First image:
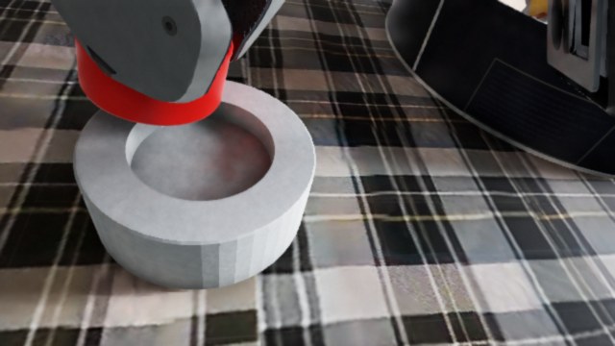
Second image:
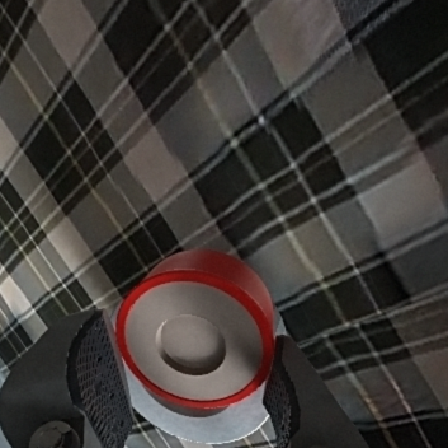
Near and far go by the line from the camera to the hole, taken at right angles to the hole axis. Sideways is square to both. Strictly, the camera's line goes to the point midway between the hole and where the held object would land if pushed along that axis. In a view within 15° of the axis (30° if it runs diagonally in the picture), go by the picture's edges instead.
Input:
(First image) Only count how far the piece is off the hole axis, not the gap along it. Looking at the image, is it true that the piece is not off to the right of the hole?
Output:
Yes
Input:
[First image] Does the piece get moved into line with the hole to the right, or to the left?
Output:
right
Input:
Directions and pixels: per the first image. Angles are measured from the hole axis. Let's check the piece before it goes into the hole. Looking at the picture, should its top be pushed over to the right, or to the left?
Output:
Left
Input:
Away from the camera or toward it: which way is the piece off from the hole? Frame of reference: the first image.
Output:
away
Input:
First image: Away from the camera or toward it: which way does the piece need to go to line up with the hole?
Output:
toward
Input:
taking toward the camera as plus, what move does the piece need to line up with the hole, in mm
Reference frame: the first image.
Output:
+29.6 mm
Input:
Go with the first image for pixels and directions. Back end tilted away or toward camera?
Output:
away
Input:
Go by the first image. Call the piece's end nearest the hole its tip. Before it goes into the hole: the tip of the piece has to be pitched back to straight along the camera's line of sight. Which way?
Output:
Away from the lens
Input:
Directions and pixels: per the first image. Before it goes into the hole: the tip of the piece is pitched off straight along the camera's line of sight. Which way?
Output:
Toward the lens
